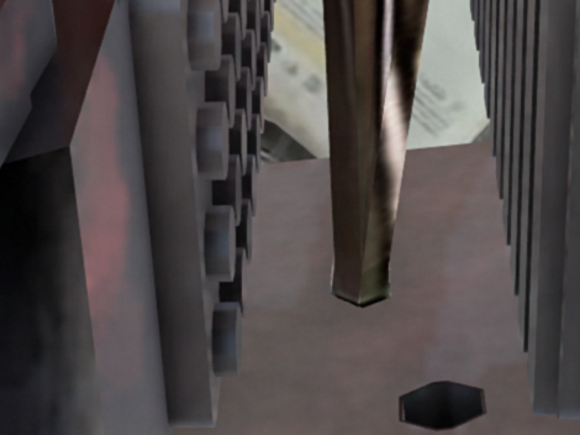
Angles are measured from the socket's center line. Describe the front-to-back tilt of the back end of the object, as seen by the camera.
Leaning toward the camera

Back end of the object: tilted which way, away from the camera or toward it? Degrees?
Toward the camera, 10°

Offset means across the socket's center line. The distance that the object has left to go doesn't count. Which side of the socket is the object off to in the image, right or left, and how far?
Left, 5.7 mm

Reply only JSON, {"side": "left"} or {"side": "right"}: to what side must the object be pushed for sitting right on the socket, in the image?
{"side": "right"}

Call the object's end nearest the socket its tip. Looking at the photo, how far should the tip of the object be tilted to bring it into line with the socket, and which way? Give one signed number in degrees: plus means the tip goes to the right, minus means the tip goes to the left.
7°

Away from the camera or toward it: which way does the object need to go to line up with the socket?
toward

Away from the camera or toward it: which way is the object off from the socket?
away

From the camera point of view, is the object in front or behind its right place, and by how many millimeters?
Behind, 0.7 mm
